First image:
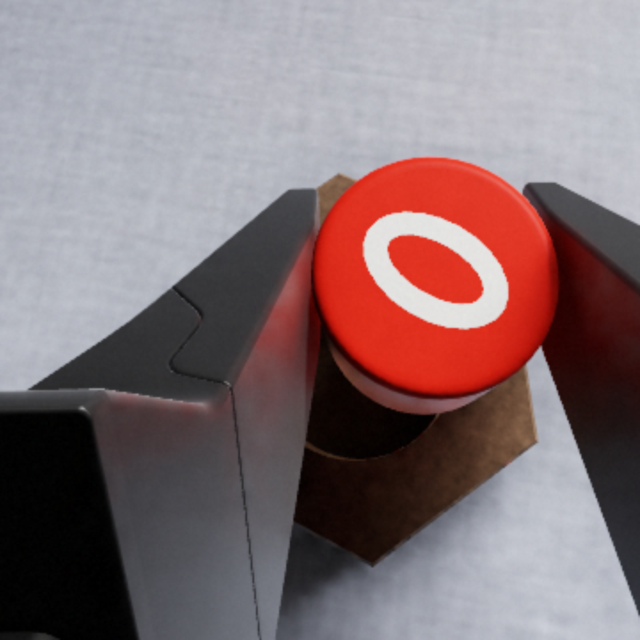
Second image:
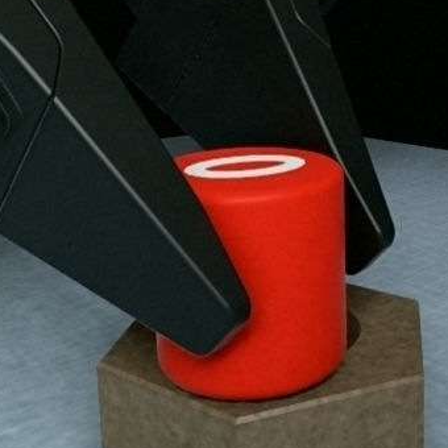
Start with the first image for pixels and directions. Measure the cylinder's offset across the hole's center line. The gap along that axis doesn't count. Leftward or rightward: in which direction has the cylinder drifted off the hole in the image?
Rightward
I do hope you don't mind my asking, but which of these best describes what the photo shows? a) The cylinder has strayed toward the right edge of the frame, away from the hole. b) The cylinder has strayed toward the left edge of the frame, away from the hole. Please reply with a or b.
a
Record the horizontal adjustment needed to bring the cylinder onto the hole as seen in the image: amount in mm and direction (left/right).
9.7 mm left
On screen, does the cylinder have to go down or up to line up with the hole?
Down
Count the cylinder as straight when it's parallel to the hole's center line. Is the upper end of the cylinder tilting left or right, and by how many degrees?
Right, 1.7 degrees
